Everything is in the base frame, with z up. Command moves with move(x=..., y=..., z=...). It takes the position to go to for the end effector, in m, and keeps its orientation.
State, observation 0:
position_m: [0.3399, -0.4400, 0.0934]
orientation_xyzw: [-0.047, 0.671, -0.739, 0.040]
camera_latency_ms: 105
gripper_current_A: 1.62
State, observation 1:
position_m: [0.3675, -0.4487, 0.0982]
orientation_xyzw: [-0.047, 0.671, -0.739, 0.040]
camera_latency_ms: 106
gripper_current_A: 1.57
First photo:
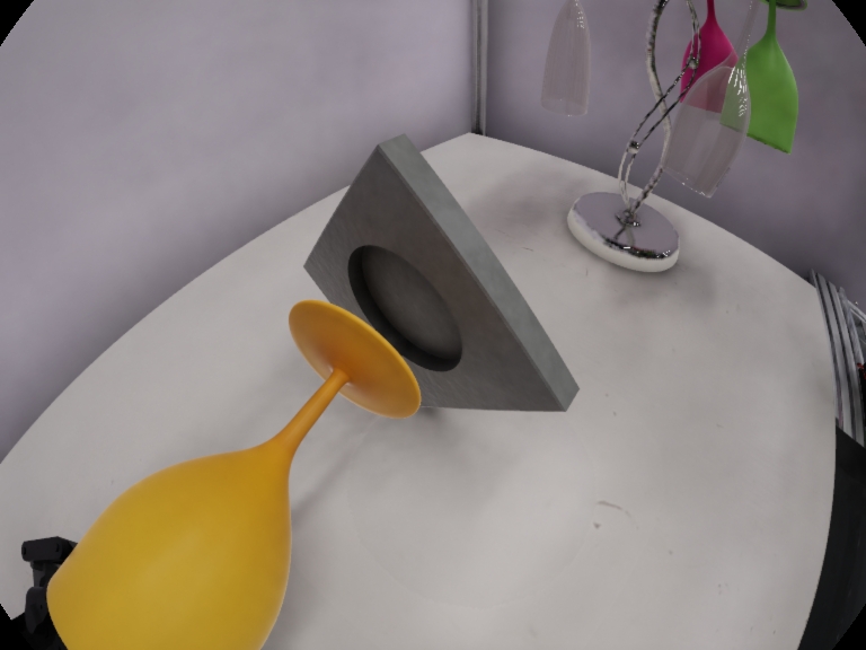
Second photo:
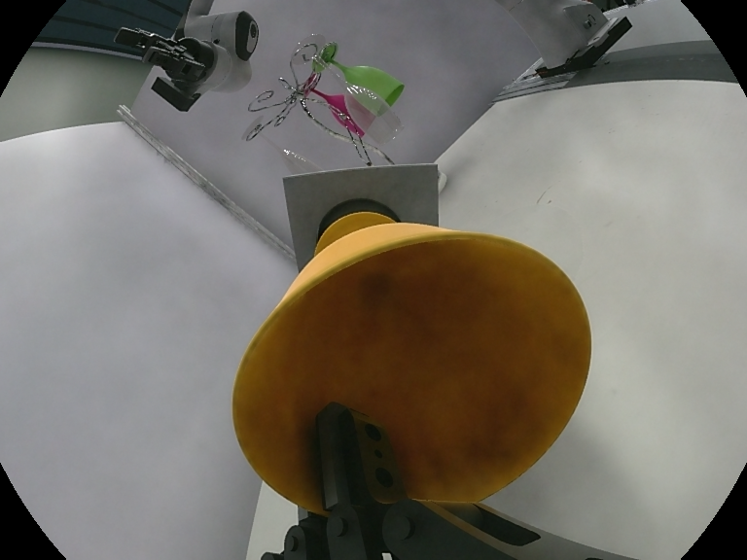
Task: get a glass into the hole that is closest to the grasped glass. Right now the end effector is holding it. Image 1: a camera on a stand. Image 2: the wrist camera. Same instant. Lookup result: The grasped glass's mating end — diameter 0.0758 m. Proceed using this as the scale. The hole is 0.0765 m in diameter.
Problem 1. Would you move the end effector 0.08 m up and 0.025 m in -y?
move(x=0.3675, y=-0.4737, z=0.1782)
